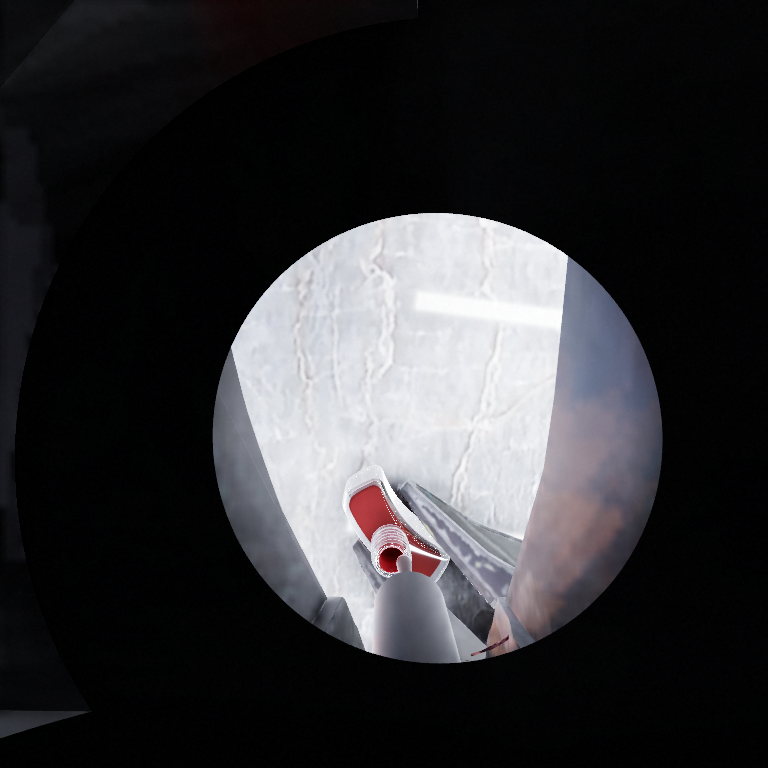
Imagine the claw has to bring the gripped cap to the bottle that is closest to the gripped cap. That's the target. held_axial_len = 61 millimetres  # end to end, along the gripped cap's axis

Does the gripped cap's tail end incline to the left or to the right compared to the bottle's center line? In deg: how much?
0 degrees

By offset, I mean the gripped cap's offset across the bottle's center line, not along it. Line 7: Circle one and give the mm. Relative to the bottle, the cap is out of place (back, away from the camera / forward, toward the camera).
Forward, toward the camera, 4.9 mm

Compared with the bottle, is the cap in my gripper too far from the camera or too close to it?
It's too close to the camera.

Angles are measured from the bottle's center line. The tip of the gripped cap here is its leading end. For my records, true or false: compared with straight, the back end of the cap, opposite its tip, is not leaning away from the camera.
True

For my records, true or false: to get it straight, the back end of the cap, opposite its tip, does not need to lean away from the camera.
False

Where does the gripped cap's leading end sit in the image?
[403, 560]

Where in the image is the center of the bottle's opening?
[391, 560]

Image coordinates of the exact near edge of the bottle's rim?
[390, 547]

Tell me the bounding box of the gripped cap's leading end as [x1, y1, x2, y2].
[396, 553, 410, 567]

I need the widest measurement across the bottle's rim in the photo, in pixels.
25

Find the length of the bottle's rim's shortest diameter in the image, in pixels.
24

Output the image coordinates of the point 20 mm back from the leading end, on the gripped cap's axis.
[407, 595]

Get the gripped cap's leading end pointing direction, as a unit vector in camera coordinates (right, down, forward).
[0.00, -0.02, 1.00]

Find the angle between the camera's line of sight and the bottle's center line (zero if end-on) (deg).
23

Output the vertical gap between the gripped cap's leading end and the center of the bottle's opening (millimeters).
12.6

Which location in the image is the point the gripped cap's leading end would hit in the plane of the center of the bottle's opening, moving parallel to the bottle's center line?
[402, 542]

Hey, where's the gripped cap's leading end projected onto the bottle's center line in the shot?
[392, 579]

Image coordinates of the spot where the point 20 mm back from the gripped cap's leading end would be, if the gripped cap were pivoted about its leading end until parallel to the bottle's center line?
[407, 597]
